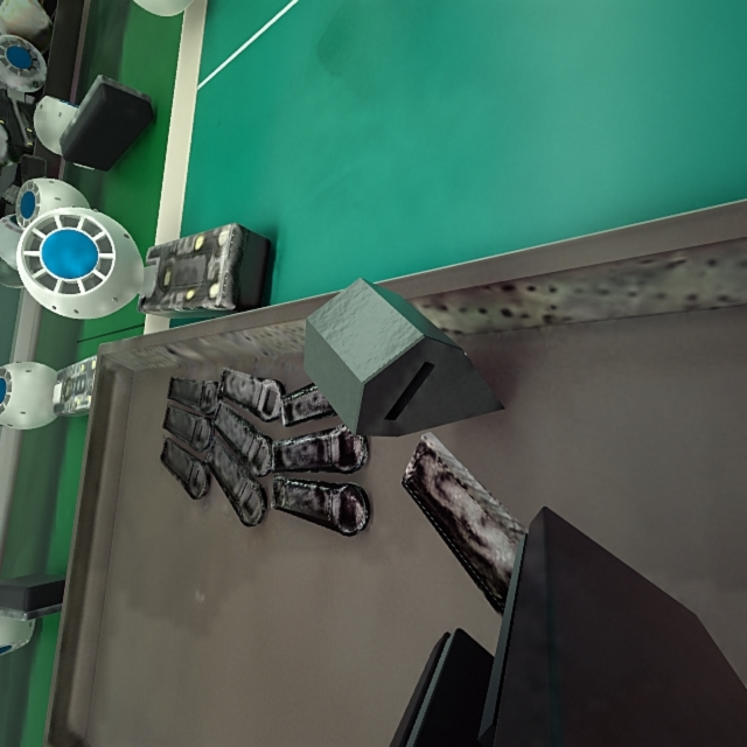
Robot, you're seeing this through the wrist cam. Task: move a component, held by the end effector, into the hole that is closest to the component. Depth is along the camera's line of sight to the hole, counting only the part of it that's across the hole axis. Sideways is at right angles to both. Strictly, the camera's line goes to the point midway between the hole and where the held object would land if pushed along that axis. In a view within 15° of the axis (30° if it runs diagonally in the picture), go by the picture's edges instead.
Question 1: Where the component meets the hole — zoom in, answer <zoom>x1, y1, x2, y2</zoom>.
<zoom>210, 280, 570, 640</zoom>
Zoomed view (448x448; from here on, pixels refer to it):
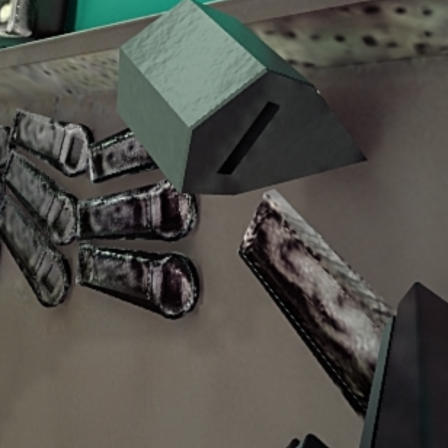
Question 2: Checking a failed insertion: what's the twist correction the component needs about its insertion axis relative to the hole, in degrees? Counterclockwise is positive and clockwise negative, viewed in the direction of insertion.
-22°
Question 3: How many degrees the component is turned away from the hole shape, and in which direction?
22° counterclockwise
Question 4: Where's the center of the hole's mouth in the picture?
(248, 139)
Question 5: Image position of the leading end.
(255, 221)
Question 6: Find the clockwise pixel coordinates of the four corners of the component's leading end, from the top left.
(262, 193), (276, 188), (248, 247), (235, 252)
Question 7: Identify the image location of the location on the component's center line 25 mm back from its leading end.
(365, 350)
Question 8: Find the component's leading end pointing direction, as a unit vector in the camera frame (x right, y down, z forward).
[-0.56, -0.60, 0.57]
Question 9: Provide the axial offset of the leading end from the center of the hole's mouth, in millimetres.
12.7 mm
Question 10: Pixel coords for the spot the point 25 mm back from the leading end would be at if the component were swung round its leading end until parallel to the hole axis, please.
(363, 351)
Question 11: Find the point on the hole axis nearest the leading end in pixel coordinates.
(294, 188)
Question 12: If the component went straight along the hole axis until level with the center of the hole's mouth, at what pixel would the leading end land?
(212, 170)
